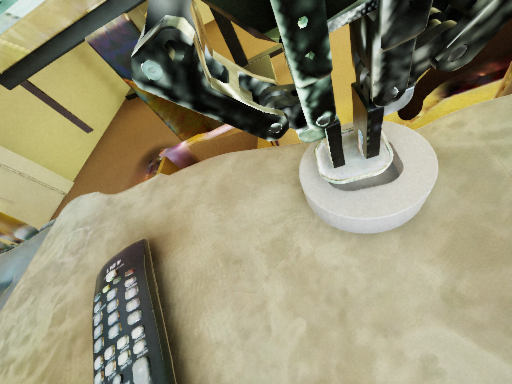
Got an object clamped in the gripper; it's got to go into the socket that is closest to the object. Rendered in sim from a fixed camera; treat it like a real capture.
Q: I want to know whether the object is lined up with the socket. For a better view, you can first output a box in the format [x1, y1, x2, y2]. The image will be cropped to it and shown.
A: [280, 100, 450, 270]
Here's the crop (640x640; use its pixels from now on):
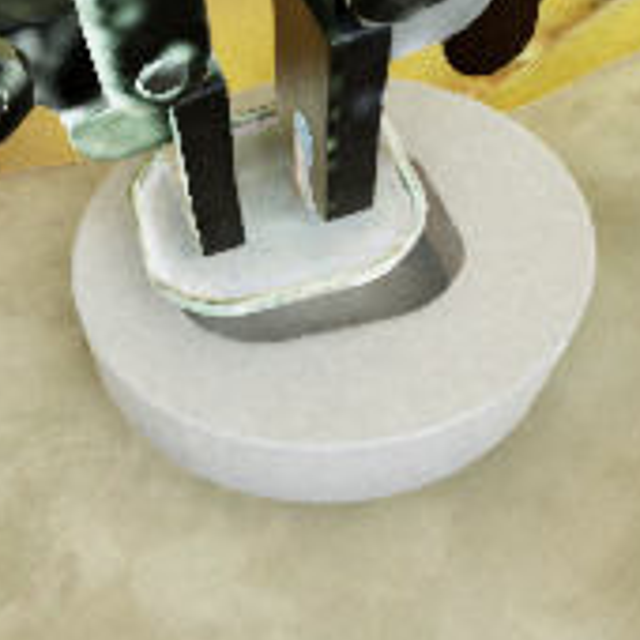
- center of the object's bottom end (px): (265, 208)
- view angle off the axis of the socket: 38°
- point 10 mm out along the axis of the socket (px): (301, 198)
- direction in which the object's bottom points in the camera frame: [0.41, 0.42, 0.81]
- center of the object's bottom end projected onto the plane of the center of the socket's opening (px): (265, 242)
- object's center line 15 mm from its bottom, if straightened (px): (264, 142)

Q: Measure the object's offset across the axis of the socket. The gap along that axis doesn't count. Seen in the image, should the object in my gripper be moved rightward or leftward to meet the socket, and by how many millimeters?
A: Rightward, 5.2 mm

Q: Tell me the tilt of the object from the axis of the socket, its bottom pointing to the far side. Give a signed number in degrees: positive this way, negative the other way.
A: 5

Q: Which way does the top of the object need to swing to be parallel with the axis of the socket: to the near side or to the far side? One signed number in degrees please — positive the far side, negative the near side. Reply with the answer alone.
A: 5
